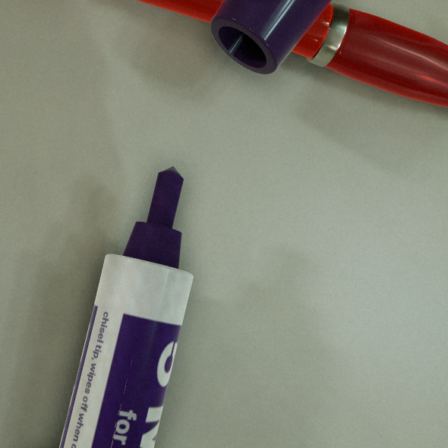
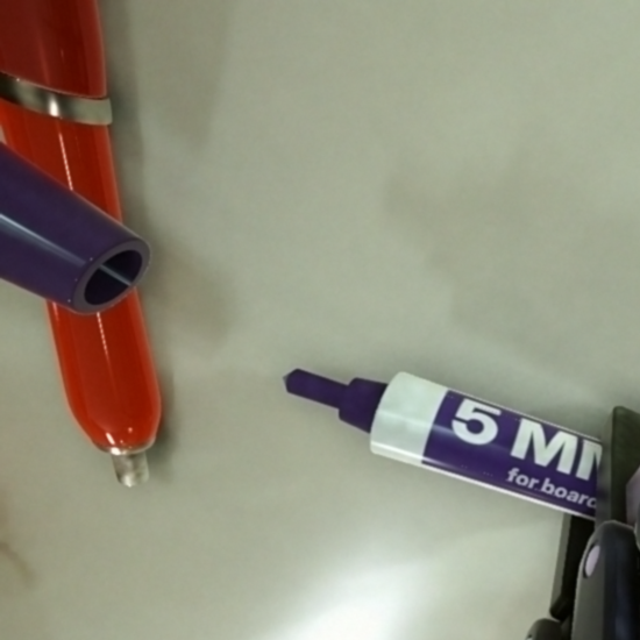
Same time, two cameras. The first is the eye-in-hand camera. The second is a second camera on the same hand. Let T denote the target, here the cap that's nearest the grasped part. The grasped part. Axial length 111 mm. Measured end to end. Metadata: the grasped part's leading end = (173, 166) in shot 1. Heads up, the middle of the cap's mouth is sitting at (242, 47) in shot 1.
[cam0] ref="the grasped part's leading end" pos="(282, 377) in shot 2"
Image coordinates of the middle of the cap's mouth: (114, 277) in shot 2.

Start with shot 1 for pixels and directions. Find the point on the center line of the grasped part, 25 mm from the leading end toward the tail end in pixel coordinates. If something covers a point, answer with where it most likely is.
(142, 295)

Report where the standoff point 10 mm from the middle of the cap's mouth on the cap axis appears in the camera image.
(213, 90)

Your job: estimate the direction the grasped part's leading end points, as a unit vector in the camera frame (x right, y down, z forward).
[0.23, -0.97, 0.01]

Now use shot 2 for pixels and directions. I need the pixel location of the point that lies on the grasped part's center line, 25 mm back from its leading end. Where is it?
(417, 421)

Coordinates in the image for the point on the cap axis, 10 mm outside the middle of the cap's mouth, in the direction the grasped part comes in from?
(185, 317)

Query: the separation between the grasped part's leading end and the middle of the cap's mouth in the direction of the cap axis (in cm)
2.70

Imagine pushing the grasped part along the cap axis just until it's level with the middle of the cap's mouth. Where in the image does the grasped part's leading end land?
(100, 274)

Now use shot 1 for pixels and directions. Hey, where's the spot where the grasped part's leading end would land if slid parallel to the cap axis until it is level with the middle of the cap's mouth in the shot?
(254, 48)

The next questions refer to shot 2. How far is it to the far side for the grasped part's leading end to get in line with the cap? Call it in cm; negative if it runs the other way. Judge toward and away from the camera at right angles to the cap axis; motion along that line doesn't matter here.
+0.36

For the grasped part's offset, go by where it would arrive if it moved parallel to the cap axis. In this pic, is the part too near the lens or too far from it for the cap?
Too near

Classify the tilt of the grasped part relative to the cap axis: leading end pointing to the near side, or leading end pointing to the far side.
Far side

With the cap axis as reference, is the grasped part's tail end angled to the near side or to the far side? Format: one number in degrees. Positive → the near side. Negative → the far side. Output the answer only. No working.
+17

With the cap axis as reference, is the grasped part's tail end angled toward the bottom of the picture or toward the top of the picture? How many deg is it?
13° up

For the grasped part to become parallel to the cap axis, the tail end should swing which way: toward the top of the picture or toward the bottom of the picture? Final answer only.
Down
